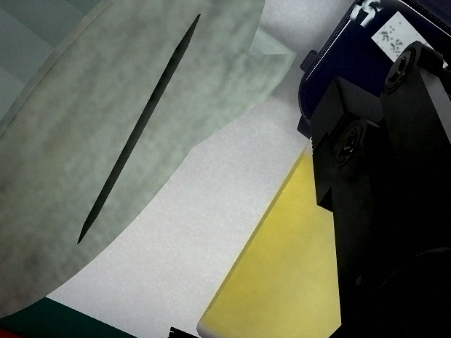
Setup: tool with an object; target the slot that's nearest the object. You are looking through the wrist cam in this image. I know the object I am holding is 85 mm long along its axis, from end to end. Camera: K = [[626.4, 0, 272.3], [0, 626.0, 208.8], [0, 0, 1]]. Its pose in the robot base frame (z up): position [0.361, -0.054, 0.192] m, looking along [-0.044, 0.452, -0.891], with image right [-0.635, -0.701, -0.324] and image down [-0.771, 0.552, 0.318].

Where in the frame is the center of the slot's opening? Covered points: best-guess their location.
[132, 140]
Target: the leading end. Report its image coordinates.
[252, 233]
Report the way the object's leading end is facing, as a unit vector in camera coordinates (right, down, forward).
[-0.85, -0.53, 0.02]
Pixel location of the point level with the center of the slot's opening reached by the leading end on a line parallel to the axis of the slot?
[134, 143]
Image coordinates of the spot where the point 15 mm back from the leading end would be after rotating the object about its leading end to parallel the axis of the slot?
[317, 283]
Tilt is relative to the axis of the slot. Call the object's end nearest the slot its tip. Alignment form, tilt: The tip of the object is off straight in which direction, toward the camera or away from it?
The tip is off straight by 3° toward the camera.
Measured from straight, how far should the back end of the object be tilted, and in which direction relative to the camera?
3°, toward the camera
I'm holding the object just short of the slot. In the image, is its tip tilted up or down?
Down
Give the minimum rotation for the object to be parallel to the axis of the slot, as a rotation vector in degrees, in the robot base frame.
[-1, 5, -3]
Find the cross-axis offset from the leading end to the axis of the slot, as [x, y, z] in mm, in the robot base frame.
[0.2, -0.9, 1.3]
